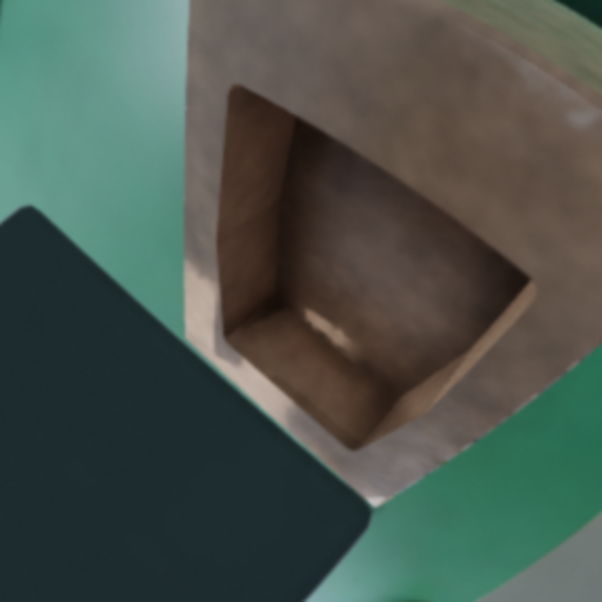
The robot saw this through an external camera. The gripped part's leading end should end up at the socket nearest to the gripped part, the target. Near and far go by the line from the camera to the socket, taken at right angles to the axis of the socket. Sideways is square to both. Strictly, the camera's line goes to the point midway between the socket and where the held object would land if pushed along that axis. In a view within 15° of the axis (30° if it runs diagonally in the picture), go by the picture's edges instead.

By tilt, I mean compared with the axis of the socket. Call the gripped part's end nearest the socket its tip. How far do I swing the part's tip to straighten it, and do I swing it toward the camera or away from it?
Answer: 6.9°, away from the camera

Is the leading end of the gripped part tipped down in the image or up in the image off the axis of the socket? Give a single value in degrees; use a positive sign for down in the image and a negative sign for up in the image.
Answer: -2.9

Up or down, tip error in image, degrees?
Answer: Up 2.9°

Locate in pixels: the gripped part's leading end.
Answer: (198, 424)

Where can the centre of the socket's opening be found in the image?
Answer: (318, 314)

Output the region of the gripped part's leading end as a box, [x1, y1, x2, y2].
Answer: [35, 201, 373, 534]

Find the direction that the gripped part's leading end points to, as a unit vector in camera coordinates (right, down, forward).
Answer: [0.68, -0.66, 0.33]

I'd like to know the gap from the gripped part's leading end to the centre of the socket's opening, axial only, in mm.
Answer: 27.7

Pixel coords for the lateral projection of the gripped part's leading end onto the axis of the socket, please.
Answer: (197, 424)

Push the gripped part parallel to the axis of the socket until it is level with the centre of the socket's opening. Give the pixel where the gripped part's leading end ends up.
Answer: (320, 313)

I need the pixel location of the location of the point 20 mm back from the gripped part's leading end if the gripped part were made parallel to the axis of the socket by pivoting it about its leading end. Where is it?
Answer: (91, 519)
